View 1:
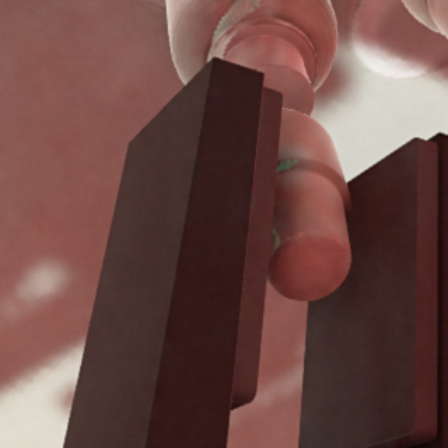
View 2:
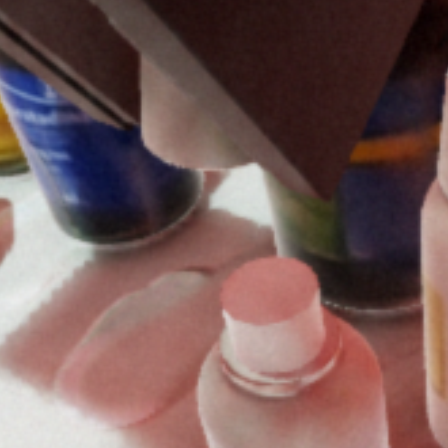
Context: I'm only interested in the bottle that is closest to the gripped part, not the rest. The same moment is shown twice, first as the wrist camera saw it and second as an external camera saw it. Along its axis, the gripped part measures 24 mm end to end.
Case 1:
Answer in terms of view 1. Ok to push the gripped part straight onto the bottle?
Not yet. Swing the gripped part's rear end 6° to the left and 4° away from the viewer, pivoting on its leading end. Move the gripped part 2.5 mm to the right and 4.8 mm away from the viewer. Then push it straight on.
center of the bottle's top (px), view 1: x=270, y=103
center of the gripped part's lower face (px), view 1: x=267, y=169
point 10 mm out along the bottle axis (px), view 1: x=278, y=137
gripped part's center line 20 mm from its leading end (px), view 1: x=302, y=250
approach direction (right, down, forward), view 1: [-0.14, -0.45, 0.88]
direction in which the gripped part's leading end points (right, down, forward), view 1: [-0.24, -0.37, 0.90]
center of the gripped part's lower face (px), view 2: x=219, y=130
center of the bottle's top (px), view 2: x=268, y=289
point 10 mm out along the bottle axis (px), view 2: x=257, y=236
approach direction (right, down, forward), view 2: [0.15, 0.65, 0.75]
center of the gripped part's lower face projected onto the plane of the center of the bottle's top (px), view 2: x=250, y=269
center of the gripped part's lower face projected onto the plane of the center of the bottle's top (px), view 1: x=249, y=82
